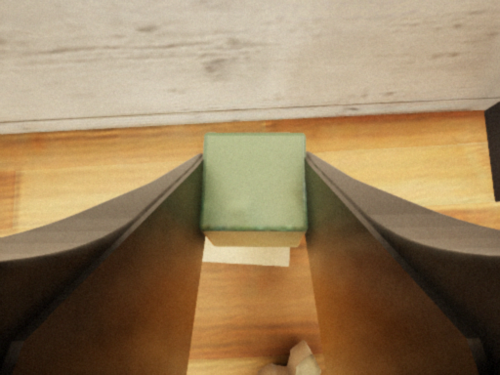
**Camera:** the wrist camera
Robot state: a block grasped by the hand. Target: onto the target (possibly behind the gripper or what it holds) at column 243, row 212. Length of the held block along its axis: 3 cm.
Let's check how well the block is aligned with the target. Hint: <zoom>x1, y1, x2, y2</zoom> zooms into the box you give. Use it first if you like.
<zoom>100, 110, 310, 320</zoom>
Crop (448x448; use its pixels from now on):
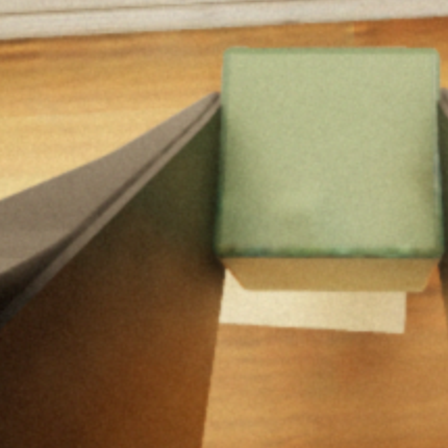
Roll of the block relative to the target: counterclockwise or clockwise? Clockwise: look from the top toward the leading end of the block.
Counterclockwise
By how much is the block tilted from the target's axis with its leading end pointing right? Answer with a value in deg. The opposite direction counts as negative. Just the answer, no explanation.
+1
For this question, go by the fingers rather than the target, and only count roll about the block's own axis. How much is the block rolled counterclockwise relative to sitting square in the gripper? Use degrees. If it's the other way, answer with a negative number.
-1
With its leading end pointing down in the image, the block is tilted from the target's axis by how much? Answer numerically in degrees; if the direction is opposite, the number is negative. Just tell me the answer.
+7
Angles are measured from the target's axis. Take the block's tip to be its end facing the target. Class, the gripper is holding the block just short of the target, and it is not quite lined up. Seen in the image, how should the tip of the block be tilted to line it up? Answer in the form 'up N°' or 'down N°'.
up 7°
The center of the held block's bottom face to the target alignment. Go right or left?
Left
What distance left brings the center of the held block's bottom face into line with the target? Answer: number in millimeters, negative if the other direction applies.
+6
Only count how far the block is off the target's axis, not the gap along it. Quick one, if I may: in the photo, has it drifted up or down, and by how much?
Down, 1 mm
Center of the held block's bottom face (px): (334, 203)
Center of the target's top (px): (306, 216)
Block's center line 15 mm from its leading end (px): (332, 178)
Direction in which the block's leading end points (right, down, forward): [0.03, 0.29, 0.96]
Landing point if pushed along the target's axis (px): (335, 223)
